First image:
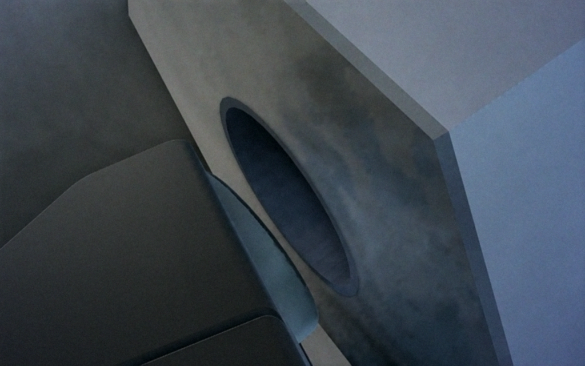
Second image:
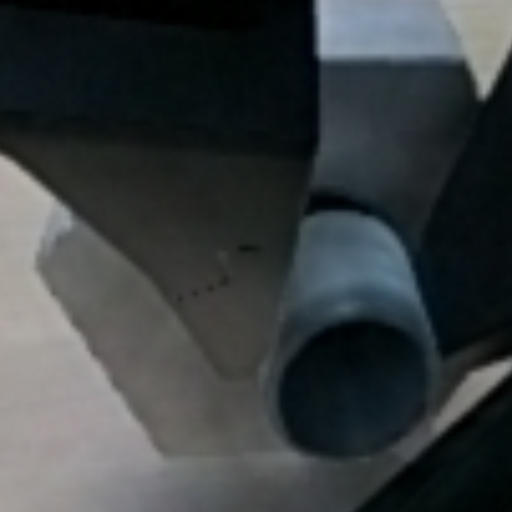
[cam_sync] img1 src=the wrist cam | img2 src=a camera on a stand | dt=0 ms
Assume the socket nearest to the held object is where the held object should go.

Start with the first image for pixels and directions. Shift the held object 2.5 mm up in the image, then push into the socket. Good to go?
Not yet. Swing the held object's tail end 4 degrees up in the image, pivoting on its leading end. Then make that move, and slide it straight in.
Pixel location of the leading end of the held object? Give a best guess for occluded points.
(258, 246)
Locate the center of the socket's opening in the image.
(284, 198)
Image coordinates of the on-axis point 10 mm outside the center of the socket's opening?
(199, 255)
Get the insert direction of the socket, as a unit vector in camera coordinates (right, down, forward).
[0.81, -0.53, 0.25]
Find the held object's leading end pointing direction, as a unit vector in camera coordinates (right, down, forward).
[0.76, -0.58, 0.28]
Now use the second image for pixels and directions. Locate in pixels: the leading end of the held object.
(331, 277)
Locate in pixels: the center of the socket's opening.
(312, 264)
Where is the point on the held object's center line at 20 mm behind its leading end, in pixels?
(352, 380)
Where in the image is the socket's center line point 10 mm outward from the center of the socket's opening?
(316, 314)
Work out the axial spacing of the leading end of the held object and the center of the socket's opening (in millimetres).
4.8 mm
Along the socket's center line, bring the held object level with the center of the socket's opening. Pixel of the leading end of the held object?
(329, 254)
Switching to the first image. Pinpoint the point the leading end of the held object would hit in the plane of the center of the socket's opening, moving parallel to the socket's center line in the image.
(298, 219)
